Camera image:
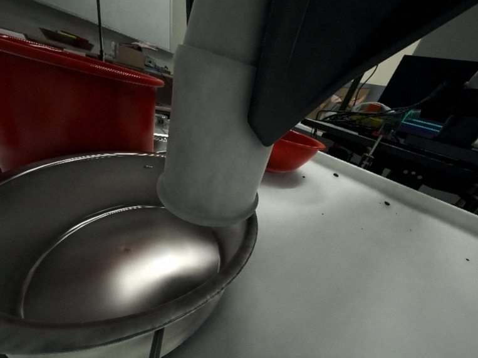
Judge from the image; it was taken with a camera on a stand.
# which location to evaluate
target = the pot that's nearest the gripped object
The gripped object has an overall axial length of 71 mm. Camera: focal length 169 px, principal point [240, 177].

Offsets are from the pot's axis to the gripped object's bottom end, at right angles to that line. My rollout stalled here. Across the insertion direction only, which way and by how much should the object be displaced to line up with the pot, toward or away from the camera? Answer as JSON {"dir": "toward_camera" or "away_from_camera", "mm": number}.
{"dir": "toward_camera", "mm": 2.1}
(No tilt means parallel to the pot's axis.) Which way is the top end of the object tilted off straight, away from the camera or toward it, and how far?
Toward the camera, 6 degrees
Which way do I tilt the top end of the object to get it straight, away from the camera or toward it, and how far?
Away from the camera, 6 degrees
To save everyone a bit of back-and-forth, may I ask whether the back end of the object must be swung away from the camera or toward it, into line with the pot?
Away
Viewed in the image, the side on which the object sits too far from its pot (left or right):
Right
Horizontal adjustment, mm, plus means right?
-26.3 mm
